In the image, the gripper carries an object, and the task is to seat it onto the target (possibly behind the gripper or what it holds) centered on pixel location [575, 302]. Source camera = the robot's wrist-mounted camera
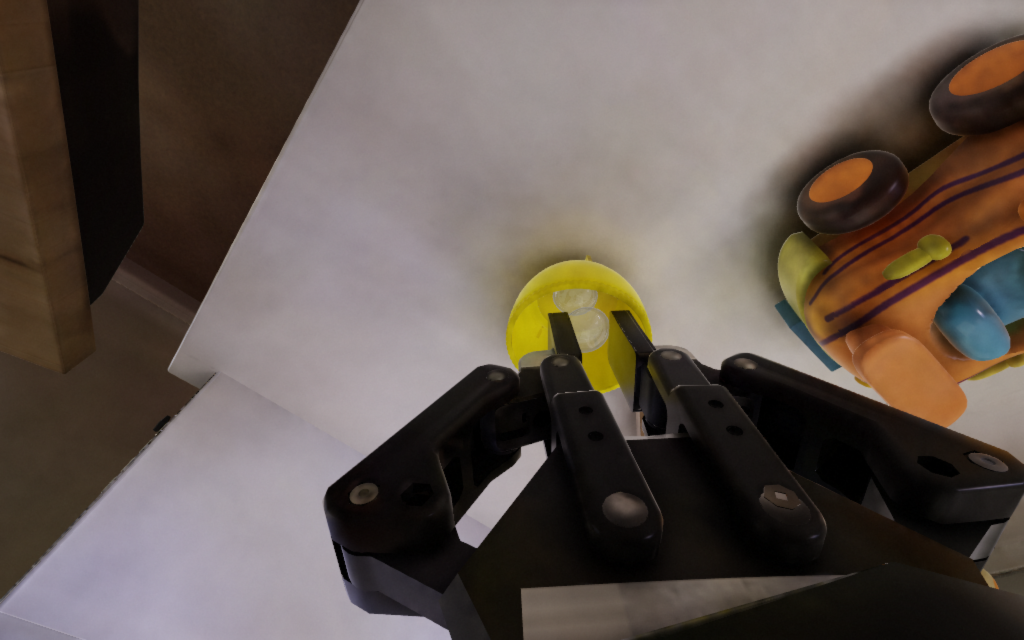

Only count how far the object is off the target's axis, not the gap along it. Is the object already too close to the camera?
Yes

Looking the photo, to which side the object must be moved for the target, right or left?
Left

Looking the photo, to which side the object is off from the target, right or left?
Right

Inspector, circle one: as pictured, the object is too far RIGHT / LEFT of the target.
Right

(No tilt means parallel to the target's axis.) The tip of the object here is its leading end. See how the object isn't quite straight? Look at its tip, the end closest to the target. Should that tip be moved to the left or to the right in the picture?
Right
